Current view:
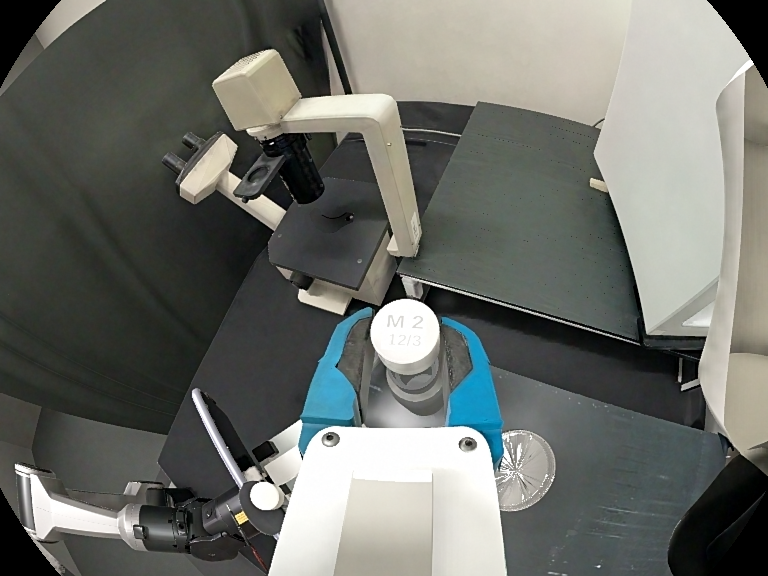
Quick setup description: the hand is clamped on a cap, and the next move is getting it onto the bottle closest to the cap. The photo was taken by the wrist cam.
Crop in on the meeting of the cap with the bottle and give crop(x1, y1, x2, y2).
crop(340, 270, 490, 420)
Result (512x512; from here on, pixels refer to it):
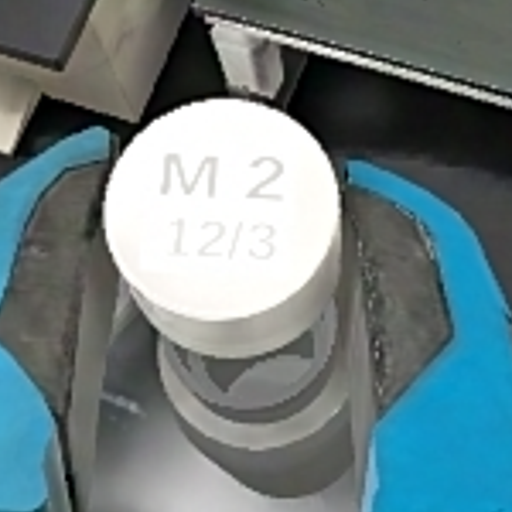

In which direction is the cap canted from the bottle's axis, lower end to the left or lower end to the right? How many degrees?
Left, 0.7°

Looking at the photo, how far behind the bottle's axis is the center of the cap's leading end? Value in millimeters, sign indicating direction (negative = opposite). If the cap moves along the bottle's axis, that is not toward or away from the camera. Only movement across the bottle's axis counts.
11.3

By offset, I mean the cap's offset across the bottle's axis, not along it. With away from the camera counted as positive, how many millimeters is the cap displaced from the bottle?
11.3 mm
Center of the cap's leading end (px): [234, 251]
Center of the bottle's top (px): [247, 321]
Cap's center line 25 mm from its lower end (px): [220, 208]
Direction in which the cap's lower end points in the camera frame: [0.17, 0.46, 0.87]
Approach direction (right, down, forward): [0.18, 0.46, 0.87]

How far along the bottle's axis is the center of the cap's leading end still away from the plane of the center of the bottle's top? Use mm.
Can't tell exactly when looking along the axis: about 0 to 17 mm. A look from the side would settle it.
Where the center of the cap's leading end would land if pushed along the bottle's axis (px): [239, 266]
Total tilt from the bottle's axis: 0.8°
